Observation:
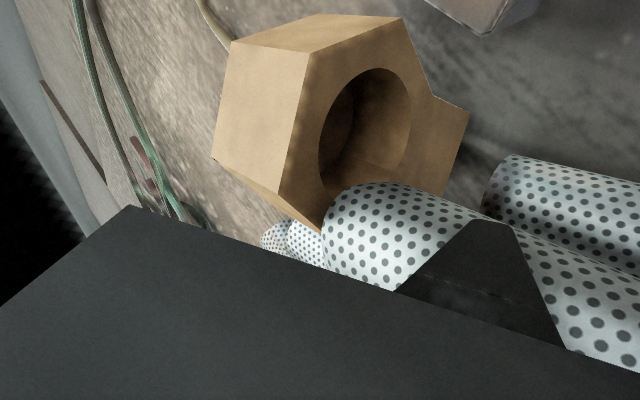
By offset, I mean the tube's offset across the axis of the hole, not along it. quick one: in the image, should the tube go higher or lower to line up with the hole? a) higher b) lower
a
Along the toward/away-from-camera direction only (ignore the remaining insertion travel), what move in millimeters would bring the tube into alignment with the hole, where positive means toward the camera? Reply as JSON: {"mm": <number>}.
{"mm": 14}
